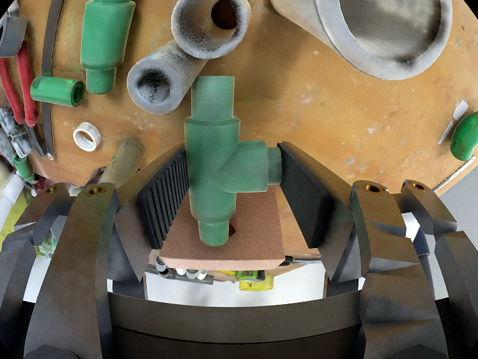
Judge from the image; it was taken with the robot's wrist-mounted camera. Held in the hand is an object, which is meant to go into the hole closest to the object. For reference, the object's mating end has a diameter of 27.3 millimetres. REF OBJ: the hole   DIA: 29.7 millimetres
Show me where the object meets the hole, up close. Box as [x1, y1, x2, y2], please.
[100, 40, 390, 330]
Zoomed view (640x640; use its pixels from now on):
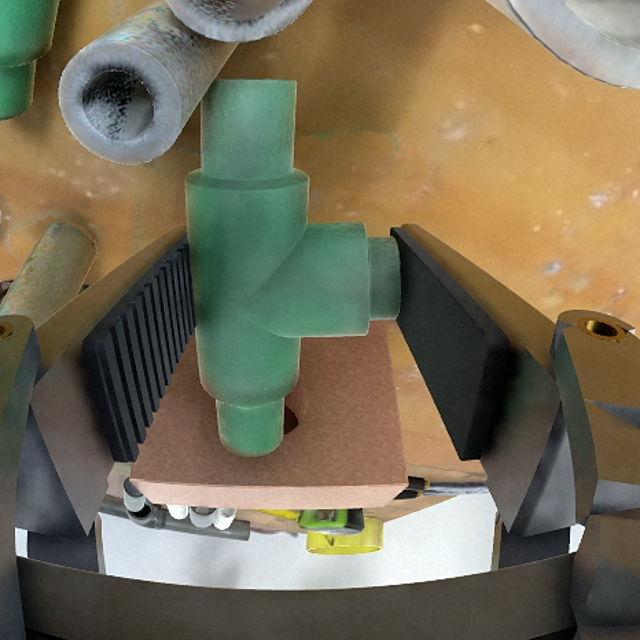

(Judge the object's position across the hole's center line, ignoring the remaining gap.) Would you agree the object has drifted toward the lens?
Yes

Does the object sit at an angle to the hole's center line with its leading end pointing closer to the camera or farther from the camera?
Closer

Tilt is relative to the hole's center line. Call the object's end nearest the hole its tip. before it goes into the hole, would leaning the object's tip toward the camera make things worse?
yes
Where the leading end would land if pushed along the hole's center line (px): (251, 440)
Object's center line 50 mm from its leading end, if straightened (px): (247, 347)

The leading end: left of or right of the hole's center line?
Left

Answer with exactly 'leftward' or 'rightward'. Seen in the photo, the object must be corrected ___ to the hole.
rightward
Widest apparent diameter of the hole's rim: 88 px
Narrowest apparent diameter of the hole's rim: 78 px
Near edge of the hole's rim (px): (264, 440)
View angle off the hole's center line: 26 deg
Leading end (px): (251, 433)
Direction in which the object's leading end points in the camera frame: [-0.04, 0.86, 0.50]
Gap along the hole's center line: 6 mm
